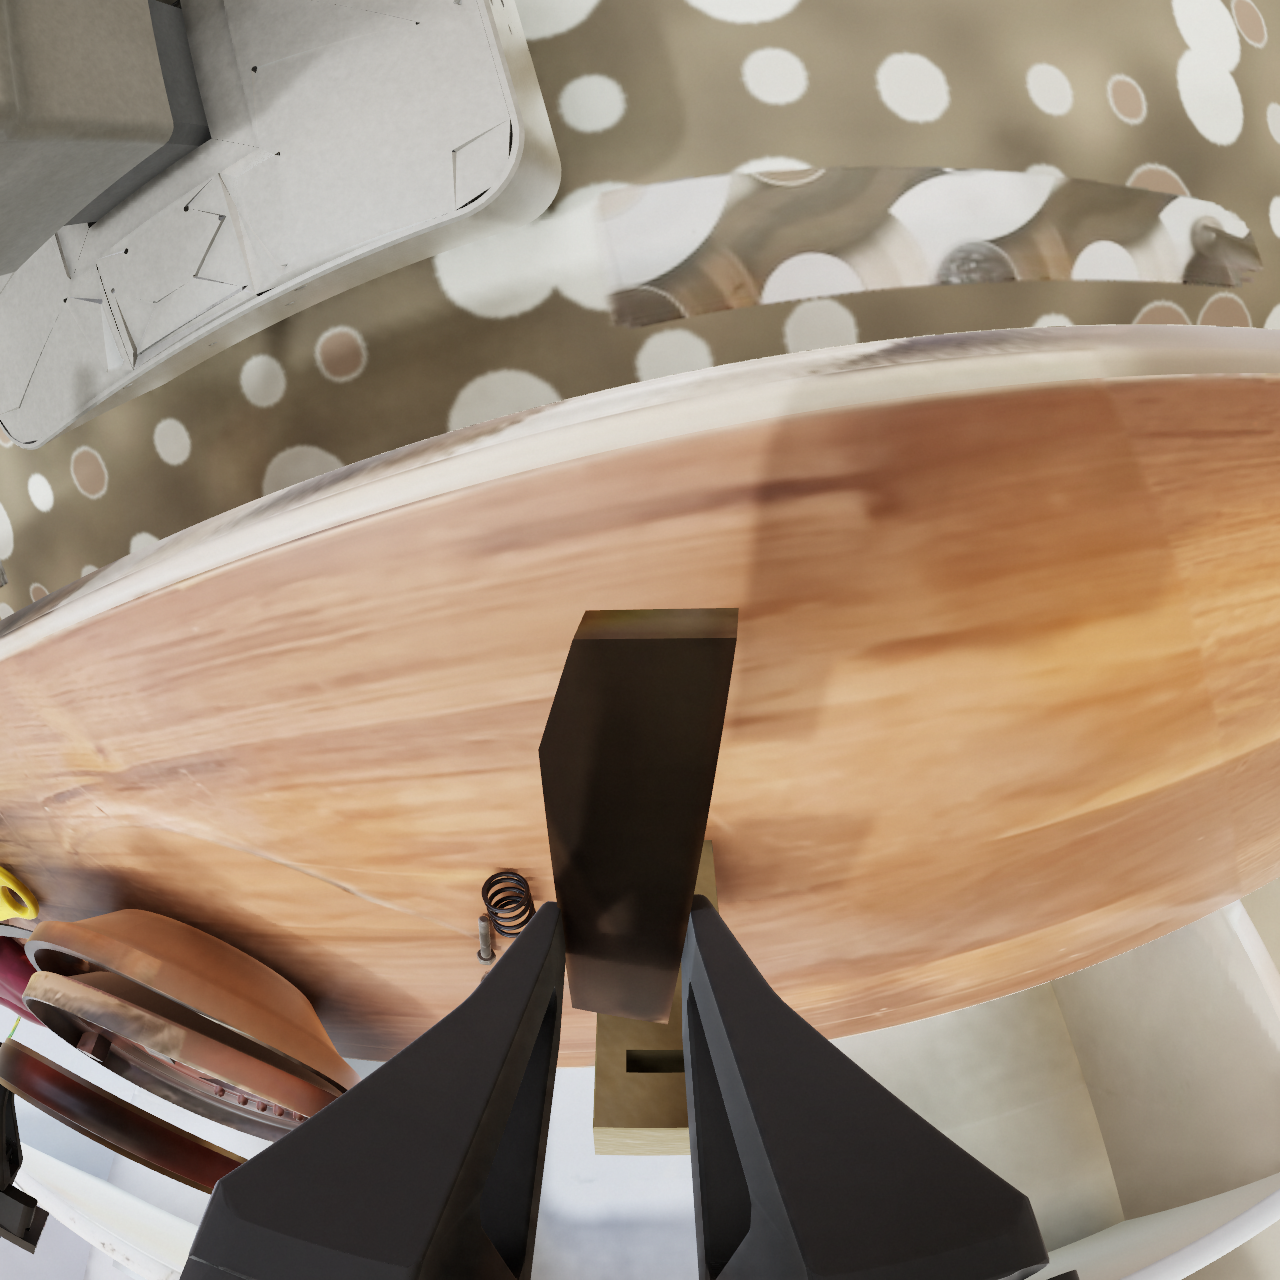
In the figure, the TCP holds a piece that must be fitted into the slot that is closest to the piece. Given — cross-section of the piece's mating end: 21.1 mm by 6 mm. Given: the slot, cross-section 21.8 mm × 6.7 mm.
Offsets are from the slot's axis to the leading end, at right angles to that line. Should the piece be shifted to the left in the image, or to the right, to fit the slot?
It should be shifted to the right.
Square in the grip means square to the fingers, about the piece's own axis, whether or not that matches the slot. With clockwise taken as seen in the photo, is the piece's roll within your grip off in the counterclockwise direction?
No
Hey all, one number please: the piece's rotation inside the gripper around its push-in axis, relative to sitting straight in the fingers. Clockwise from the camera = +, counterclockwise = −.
8°
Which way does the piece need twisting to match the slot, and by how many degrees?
Counterclockwise, 9°
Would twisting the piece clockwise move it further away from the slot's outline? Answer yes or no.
Yes
